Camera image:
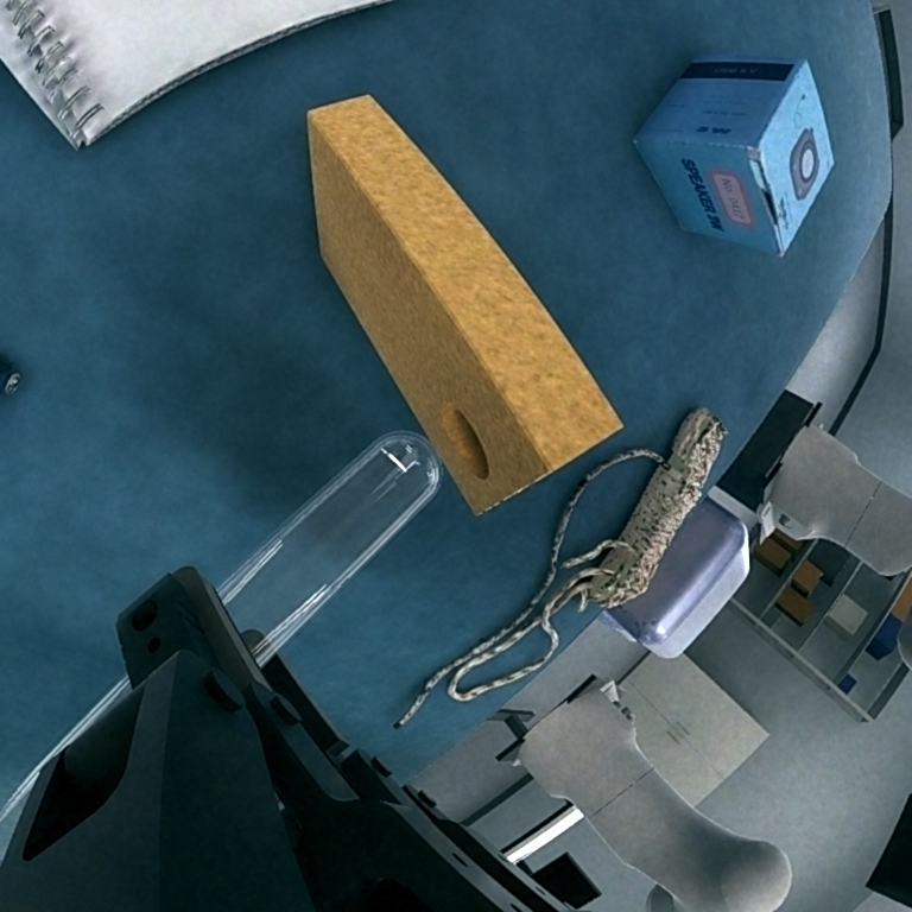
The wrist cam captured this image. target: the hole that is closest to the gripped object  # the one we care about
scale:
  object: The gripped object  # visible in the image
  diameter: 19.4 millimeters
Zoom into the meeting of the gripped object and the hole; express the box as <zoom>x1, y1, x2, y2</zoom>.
<zoom>70, 270, 530, 730</zoom>
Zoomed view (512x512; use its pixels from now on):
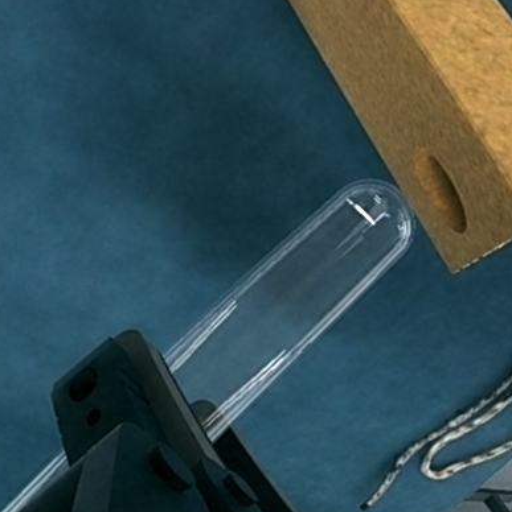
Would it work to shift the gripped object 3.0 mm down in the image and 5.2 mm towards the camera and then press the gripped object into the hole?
Not yet. Swing the gripped object's back end 13° up in the image and 14° away from the camera, pivoting on its leading end. Then make that move, and push it straight in.
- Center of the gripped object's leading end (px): (399, 196)
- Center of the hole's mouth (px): (438, 190)
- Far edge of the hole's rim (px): (426, 196)
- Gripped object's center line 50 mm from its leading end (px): (232, 353)
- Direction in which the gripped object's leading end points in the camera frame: [0.63, -0.62, 0.47]
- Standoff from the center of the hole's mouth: 7.1 mm
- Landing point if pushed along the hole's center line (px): (426, 182)
